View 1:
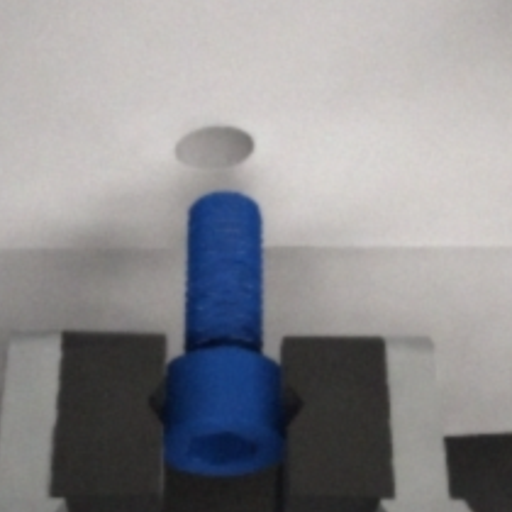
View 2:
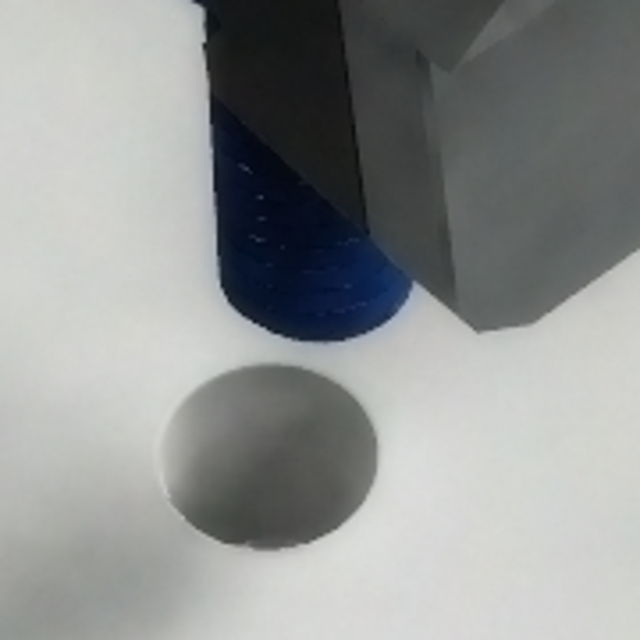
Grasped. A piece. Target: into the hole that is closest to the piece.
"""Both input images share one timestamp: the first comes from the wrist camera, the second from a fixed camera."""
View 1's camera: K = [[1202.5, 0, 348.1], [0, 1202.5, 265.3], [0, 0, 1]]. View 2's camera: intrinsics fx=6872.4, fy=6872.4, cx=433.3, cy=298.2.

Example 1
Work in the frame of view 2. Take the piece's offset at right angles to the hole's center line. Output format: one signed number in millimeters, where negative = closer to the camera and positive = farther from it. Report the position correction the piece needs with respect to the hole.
-1.9

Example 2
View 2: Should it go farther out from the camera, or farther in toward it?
Farther in toward the camera, 1.9 mm.

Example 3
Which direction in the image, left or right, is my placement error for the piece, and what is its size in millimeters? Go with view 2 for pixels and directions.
Right, 2.3 mm

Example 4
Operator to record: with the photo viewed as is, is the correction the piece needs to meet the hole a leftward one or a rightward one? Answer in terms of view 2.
Leftward

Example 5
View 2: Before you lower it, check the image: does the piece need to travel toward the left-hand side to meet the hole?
Yes

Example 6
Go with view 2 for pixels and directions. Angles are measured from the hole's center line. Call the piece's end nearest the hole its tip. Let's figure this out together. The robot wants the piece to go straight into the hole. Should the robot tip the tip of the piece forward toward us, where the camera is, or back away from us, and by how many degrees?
Back away from us, 9 degrees.
